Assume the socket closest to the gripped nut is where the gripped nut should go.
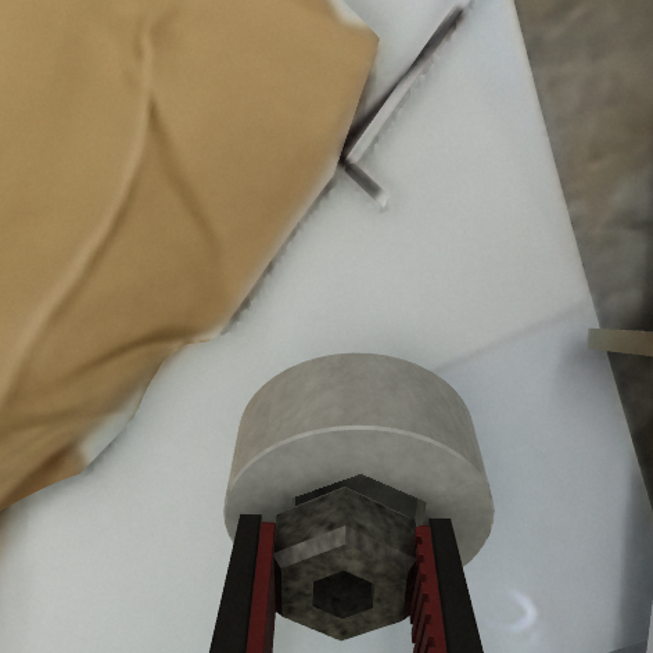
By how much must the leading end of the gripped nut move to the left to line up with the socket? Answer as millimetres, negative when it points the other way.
-3.6

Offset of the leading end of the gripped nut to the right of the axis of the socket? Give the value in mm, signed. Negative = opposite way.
-3.6

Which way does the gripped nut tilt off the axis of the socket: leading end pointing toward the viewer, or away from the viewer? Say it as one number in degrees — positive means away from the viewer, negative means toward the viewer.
7

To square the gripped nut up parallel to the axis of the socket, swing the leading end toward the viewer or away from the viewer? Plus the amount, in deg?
7° toward

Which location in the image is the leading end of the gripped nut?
[342, 538]

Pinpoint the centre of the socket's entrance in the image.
[357, 524]

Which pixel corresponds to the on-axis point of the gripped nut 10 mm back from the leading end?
[342, 573]

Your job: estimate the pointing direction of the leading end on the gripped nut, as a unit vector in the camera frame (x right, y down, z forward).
[0.03, -0.46, 0.89]

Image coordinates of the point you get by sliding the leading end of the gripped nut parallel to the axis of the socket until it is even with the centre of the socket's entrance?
[342, 524]
